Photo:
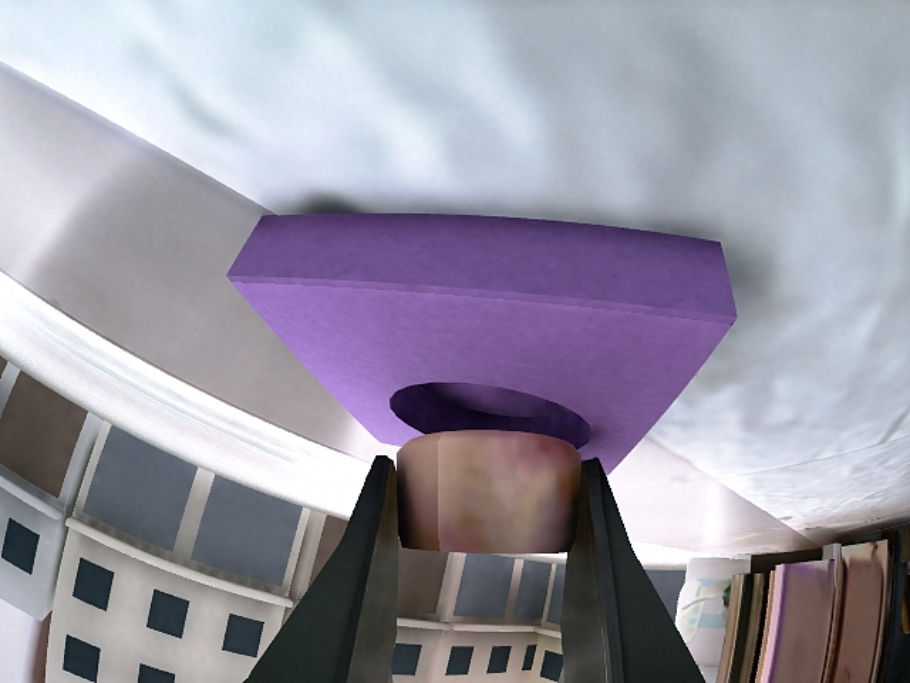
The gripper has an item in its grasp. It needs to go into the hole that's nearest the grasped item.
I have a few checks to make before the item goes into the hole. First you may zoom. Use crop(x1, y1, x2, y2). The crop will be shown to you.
crop(340, 330, 690, 680)
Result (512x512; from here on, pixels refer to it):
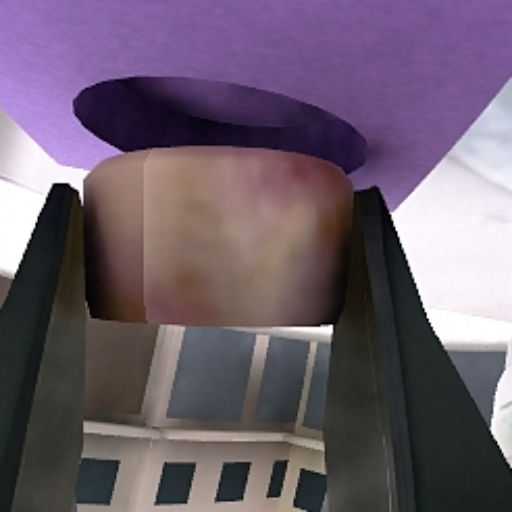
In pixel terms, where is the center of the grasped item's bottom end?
[218, 180]
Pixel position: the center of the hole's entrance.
[218, 141]
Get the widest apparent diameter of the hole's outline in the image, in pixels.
302 px
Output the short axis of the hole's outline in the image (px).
98 px
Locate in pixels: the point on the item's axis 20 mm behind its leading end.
[215, 276]
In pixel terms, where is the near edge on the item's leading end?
[226, 144]
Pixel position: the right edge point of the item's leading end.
[346, 182]
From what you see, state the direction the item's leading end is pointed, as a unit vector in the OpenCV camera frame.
[0.05, -0.88, 0.47]
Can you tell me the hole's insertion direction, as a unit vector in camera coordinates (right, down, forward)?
[0.20, -0.85, 0.48]
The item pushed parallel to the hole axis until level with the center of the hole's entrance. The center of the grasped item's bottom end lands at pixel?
[223, 157]
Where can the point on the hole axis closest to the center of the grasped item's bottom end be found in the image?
[214, 166]
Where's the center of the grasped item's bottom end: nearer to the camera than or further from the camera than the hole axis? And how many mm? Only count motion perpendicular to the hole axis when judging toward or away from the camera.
Further, 11 mm
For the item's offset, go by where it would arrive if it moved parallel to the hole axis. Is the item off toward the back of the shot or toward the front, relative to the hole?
Toward the back
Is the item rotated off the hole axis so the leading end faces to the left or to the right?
Left
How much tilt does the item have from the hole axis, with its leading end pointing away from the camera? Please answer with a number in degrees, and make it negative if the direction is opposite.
-1
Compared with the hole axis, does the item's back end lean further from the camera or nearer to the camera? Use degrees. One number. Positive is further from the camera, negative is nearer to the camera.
1
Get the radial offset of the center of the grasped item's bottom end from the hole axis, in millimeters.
11 mm
